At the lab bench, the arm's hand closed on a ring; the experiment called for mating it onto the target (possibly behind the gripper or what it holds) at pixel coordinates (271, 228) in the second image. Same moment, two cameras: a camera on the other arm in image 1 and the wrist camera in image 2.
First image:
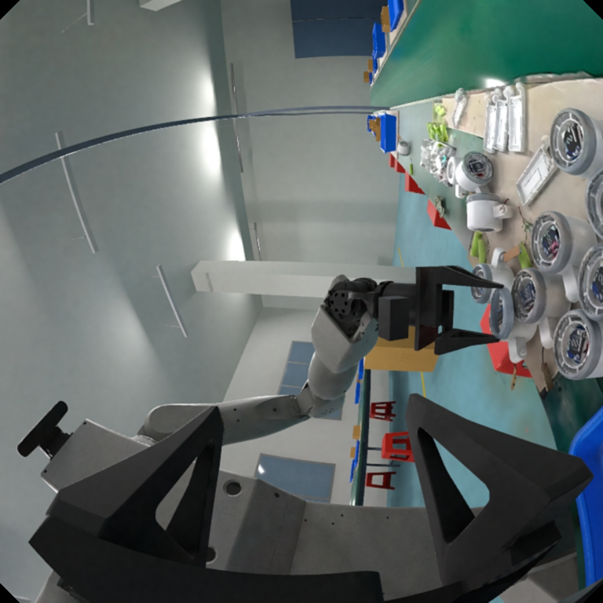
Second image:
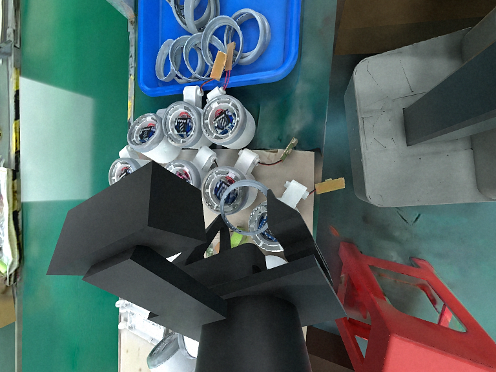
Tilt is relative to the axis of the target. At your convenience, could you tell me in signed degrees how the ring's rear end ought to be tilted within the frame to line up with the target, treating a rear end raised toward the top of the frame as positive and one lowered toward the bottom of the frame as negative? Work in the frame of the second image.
+7°
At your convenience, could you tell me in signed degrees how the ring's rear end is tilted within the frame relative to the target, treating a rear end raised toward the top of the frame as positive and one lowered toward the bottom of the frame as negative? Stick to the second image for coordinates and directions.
-7°
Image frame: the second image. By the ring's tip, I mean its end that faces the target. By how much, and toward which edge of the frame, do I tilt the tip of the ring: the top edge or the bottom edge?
7° toward the bottom edge
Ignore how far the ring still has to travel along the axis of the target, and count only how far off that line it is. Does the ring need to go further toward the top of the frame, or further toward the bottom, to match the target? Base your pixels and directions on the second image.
Further toward the bottom
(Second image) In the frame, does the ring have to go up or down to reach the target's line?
It has to go down in the frame.
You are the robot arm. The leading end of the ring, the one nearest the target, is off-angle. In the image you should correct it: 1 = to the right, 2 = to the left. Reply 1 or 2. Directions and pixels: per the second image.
1
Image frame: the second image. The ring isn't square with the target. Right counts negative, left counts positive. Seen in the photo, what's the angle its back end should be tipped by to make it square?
9°
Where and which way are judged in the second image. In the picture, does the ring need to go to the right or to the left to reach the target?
It needs to go to the right.
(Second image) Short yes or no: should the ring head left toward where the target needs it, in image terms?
No
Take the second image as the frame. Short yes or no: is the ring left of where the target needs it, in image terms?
Yes
